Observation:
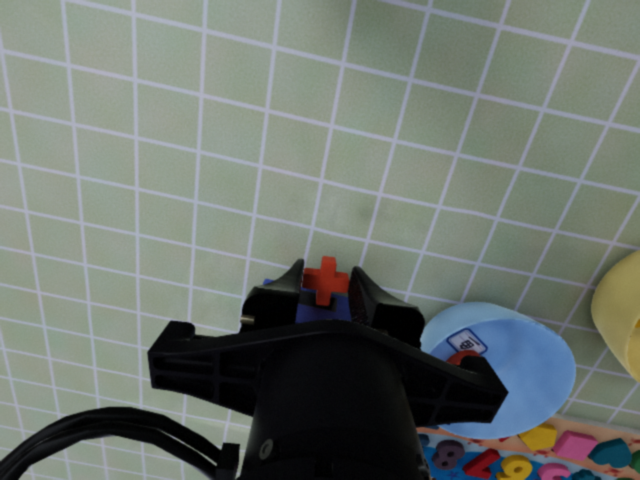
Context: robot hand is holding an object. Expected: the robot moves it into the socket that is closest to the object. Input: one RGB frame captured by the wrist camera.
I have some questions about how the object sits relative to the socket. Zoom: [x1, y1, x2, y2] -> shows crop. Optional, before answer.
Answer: [270, 210, 380, 320]
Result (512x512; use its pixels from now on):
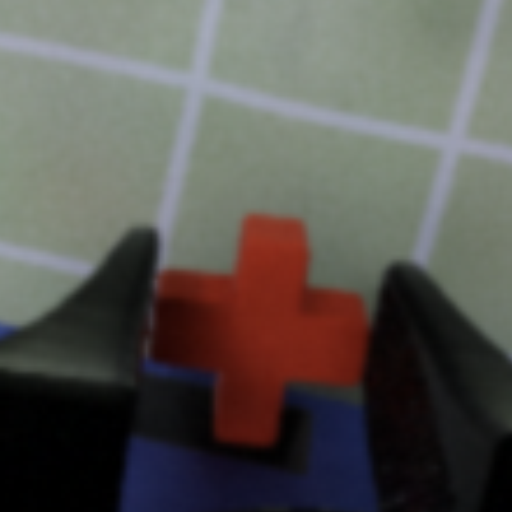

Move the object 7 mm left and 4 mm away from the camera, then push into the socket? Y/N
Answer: No. Tilt the object's tail end 7° right and 19° toward the camera, pivoting on its leading end. Twist it 3° clockwise, as seen from its tail end. Then make that move, and guide it straight in.

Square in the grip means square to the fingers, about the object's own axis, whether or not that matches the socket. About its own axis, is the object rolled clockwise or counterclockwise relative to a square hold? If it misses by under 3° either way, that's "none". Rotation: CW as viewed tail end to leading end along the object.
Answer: none

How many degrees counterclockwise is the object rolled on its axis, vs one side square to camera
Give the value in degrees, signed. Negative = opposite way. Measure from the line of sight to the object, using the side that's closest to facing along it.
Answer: +6
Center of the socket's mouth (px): (200, 417)
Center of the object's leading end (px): (243, 426)
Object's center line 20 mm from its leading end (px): (263, 309)
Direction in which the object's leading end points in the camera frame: [-0.15, 0.95, 0.28]
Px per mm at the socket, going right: 6.3
